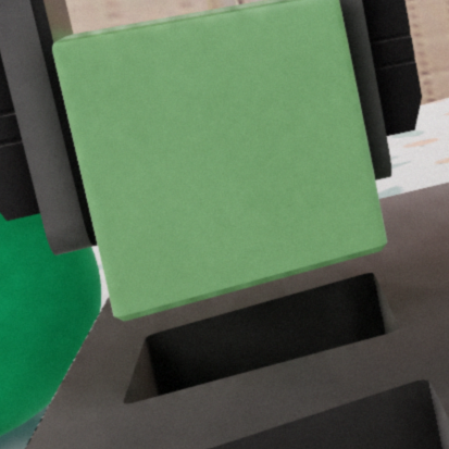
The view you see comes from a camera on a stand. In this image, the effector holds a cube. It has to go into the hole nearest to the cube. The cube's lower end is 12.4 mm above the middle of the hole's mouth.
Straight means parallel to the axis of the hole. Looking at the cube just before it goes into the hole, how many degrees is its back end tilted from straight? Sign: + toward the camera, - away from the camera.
+3°
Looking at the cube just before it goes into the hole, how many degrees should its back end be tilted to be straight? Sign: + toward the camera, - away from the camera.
-3°
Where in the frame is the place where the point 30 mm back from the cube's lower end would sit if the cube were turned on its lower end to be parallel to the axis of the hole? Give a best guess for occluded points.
(204,66)
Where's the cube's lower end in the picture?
(245,256)
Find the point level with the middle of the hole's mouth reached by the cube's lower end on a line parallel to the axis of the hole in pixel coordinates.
(261,333)
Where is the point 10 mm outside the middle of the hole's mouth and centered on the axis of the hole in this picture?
(252,268)
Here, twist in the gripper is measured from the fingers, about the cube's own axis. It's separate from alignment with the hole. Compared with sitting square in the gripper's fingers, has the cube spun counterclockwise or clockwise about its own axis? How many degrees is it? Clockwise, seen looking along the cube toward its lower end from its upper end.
Counterclockwise, 5°
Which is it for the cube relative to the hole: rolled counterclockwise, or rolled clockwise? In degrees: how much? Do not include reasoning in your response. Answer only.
Counterclockwise, 6°
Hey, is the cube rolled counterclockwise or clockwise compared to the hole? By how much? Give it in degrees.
Counterclockwise, 6°
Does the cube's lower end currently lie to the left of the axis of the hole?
Yes
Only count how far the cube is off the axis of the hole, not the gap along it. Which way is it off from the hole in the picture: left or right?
Left
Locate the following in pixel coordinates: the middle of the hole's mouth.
(265,329)
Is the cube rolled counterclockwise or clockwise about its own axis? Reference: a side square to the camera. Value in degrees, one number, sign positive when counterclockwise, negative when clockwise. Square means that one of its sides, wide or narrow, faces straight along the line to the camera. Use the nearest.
4
